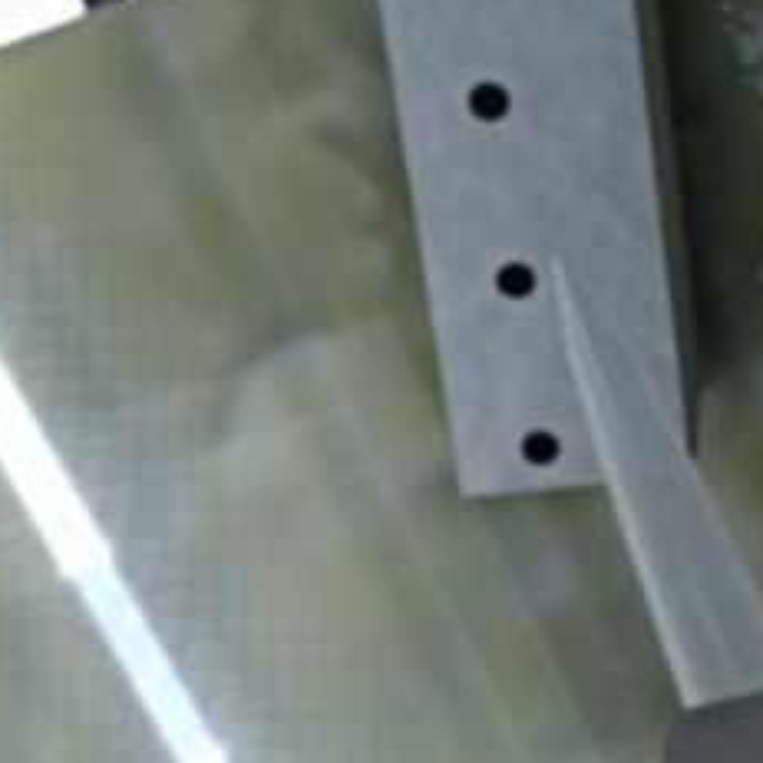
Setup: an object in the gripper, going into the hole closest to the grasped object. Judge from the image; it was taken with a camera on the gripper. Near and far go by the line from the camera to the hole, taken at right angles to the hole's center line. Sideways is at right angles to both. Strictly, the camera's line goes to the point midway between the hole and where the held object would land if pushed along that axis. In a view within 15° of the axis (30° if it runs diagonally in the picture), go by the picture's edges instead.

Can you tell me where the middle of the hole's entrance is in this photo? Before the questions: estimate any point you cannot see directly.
(515, 280)
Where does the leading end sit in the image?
(560, 262)
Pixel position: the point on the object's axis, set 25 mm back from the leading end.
(584, 318)
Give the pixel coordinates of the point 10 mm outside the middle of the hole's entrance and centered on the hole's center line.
(505, 307)
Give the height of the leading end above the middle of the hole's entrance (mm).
0
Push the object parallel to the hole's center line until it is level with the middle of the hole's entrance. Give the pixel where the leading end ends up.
(561, 261)
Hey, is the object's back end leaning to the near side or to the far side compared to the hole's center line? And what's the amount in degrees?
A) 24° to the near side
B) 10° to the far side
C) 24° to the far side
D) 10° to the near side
D
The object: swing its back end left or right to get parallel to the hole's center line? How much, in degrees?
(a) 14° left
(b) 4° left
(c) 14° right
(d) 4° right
a
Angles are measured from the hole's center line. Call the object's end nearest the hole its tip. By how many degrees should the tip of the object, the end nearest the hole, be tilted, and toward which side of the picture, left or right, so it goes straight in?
14° to the right
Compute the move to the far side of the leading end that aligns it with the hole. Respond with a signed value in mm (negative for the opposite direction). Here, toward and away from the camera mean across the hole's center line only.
6
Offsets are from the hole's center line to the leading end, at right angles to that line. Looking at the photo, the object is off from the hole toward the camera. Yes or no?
Yes
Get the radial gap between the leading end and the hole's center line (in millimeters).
9
